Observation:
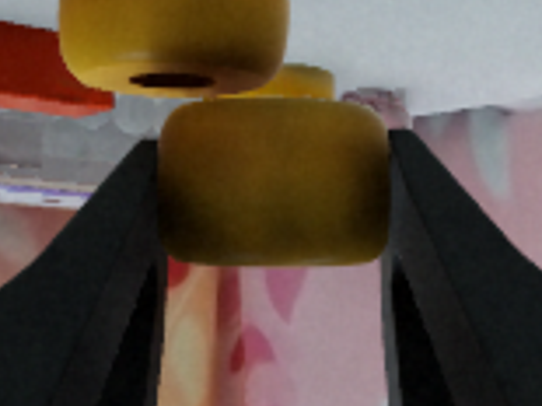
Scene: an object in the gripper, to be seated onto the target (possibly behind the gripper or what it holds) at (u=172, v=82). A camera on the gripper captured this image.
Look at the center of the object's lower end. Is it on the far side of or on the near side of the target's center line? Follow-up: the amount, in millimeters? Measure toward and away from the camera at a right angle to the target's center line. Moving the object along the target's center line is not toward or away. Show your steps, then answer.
Leading end at (275, 108), target at (172, 82)
Gap along the axis ≈ 3.2 mm
Pushed straight on, it lands at (275, 82)
Its miss has a component of 1.2 px to the near side
Scale that way ≈ 1.58 px/mm
Offset = 1.2 / 1.58 = 0.8 mm
So: Near side, 0.8 mm
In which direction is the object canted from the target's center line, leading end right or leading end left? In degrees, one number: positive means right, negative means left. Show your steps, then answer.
Leading end at (275, 108)
10 mm back along its center line: (274, 191)
If it were straight, that would be at (275, 191)
The difference has a component of 0.7 px left
At about 8.44 px/mm, that's 0.7 / 8.44 = 0.1 mm
Its rear end leans asin(0.1 / 10) = 1° that way, so its leading end points right
So: 1
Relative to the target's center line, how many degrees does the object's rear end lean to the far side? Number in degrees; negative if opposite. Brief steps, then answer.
If it were straight, the object would be seen about 81° from end-on
It's seen about 83° from end-on
Its rear end leans 83 - 81 = 2° to the far side, so its leading end points to the near side
So: 2
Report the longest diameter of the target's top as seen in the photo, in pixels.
206 px
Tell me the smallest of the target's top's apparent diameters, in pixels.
39 px
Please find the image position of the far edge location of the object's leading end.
(269, 119)
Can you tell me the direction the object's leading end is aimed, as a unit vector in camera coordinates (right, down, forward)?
[0.01, -0.97, 0.25]
